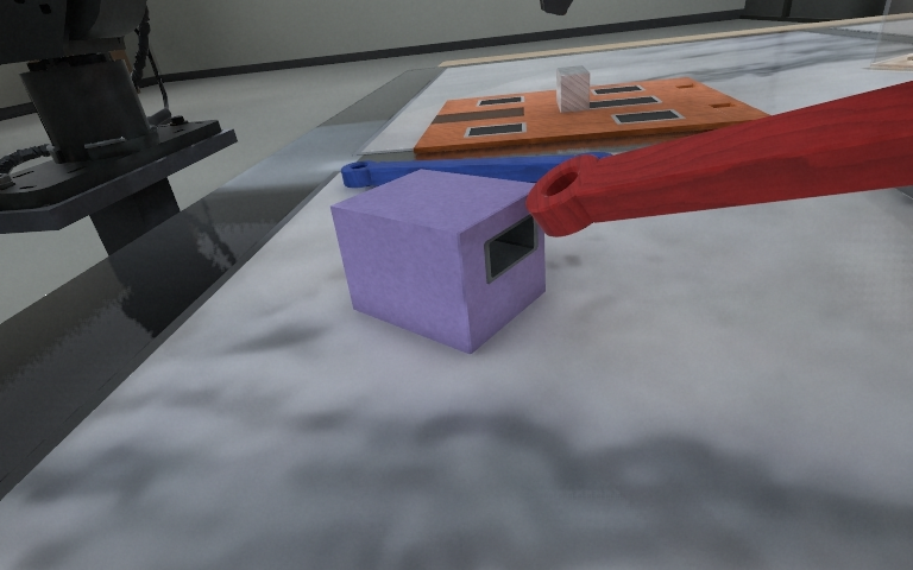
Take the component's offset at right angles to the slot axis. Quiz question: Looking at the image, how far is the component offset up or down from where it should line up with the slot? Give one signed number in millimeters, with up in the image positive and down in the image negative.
+14 mm
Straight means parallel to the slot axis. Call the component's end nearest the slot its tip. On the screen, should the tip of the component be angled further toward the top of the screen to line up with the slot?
Yes
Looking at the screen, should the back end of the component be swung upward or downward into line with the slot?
downward
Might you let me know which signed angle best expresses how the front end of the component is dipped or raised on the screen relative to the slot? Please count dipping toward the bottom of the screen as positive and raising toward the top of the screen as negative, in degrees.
+12.0°
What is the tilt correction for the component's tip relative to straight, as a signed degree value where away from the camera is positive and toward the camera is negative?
-19.1°
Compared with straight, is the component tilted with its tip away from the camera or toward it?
It's tilted with its tip away from the camera.
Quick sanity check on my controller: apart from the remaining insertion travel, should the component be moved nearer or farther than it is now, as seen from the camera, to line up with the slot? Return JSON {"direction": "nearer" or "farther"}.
{"direction": "nearer"}
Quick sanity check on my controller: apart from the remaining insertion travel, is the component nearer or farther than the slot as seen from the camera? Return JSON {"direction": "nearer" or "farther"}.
{"direction": "farther"}
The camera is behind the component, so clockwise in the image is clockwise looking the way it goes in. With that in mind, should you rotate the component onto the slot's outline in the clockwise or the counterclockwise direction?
Rotate it in the clockwise direction.
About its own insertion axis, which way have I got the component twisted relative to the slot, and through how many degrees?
Counterclockwise, through 24.3 degrees.
